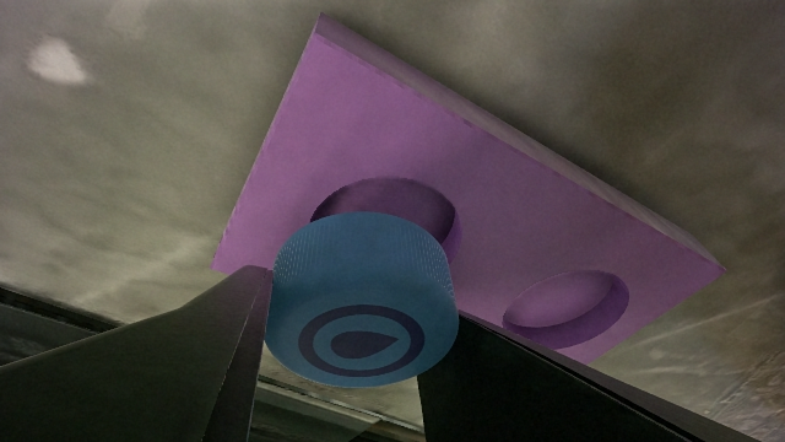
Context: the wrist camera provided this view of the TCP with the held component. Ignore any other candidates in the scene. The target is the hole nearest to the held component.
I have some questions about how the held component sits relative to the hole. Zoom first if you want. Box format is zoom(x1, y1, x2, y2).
zoom(90, 20, 510, 440)
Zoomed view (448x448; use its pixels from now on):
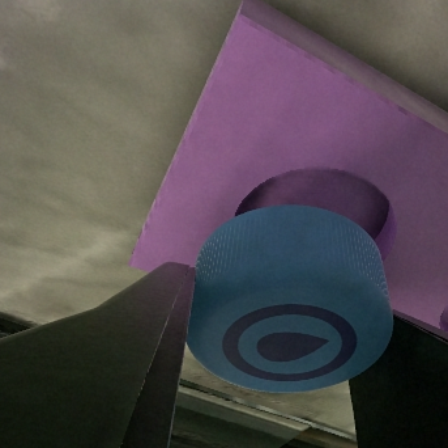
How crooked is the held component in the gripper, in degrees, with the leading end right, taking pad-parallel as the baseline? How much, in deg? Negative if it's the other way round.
0
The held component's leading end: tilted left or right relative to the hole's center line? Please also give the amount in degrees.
0 degrees
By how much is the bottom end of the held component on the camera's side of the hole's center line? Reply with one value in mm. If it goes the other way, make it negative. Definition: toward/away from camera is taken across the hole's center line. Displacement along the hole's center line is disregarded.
4.3
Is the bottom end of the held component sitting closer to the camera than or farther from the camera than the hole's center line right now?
Closer
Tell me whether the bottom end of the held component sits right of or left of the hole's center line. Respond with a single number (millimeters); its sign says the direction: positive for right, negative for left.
-5.1
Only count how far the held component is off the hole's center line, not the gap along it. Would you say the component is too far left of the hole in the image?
Yes
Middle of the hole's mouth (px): (314, 237)
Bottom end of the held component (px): (290, 277)
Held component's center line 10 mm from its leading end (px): (290, 324)
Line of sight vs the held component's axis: 48 degrees
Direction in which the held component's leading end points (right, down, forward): [-0.06, -0.64, 0.76]
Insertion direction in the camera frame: [-0.07, -0.63, 0.78]
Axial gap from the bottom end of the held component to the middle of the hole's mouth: 14.9 mm
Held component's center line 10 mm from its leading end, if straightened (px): (290, 323)
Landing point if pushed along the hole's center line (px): (289, 223)
